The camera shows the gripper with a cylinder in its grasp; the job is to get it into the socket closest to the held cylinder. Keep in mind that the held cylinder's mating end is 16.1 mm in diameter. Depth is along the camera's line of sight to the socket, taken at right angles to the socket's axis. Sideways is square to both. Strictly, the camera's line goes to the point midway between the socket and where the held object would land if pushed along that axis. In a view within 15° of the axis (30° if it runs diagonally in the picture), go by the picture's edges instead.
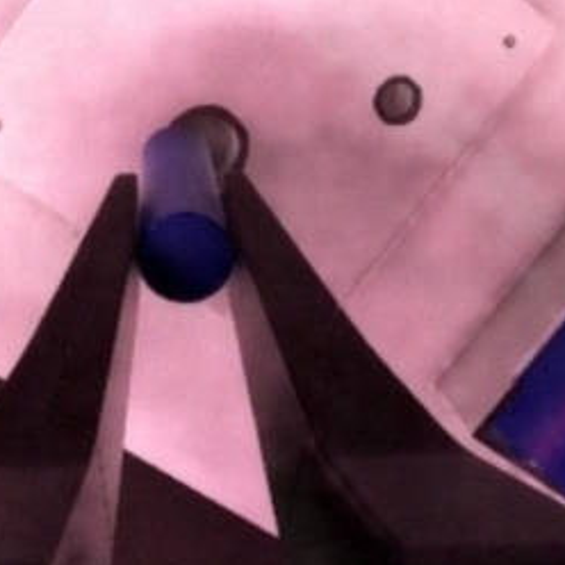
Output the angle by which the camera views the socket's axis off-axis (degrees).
23°
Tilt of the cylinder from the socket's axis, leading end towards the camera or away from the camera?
Away
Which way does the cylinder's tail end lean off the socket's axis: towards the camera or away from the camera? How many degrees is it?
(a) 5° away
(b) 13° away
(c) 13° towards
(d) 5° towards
d
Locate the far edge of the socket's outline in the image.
[220, 179]
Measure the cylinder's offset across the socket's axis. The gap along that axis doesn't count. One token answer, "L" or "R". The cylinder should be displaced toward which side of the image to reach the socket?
R
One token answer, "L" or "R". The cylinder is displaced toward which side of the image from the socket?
L
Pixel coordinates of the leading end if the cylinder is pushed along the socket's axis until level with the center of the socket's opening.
[173, 153]
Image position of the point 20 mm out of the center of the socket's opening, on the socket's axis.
[223, 182]
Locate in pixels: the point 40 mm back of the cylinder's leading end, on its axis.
[182, 232]
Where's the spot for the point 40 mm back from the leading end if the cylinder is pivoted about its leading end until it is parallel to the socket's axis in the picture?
[211, 236]
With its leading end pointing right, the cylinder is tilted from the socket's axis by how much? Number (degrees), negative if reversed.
+6
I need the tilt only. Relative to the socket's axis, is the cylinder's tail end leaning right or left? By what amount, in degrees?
Left, 6°
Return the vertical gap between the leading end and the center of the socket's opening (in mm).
3 mm
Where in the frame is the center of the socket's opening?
[204, 150]
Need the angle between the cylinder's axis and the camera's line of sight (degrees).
19°
